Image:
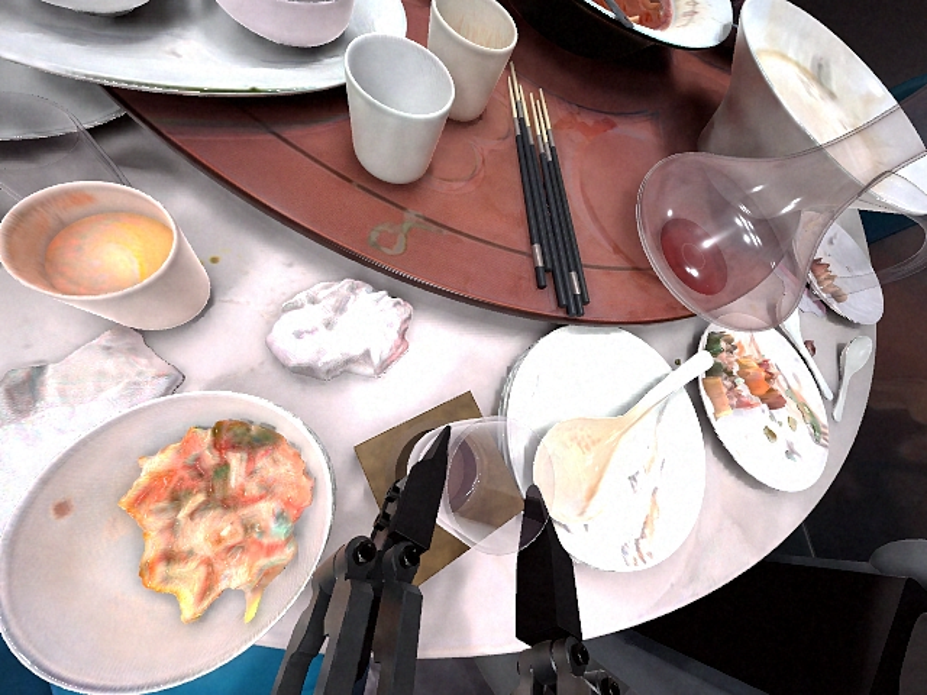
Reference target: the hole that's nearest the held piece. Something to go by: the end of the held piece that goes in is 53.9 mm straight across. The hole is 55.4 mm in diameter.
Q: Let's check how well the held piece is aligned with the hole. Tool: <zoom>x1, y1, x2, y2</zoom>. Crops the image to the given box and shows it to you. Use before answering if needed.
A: <zoom>360, 390, 530, 560</zoom>
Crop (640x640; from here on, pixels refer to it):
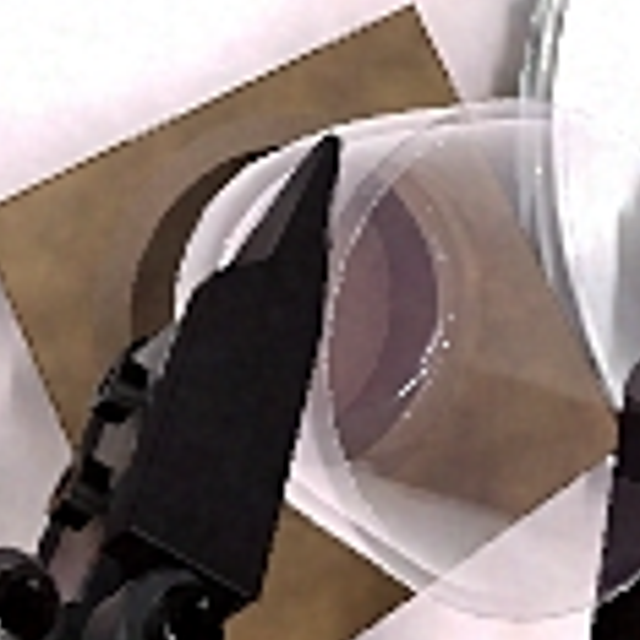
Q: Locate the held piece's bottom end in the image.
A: [322, 297]
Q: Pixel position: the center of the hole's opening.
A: [290, 306]
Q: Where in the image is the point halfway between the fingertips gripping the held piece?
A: [491, 247]
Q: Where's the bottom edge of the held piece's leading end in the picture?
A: [318, 463]
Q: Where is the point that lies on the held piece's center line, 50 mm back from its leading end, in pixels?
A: [463, 329]
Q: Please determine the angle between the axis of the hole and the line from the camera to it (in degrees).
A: 14°
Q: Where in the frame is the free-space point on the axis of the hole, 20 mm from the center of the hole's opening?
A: [319, 314]
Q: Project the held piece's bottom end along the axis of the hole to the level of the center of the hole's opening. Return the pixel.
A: [293, 290]
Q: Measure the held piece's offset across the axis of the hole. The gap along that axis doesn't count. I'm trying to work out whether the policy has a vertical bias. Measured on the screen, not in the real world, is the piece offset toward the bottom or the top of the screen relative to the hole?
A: Top
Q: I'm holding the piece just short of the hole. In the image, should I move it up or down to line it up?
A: down
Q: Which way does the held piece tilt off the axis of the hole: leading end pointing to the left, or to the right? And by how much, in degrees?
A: Left, 6°
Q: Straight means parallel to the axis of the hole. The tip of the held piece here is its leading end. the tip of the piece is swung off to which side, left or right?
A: left
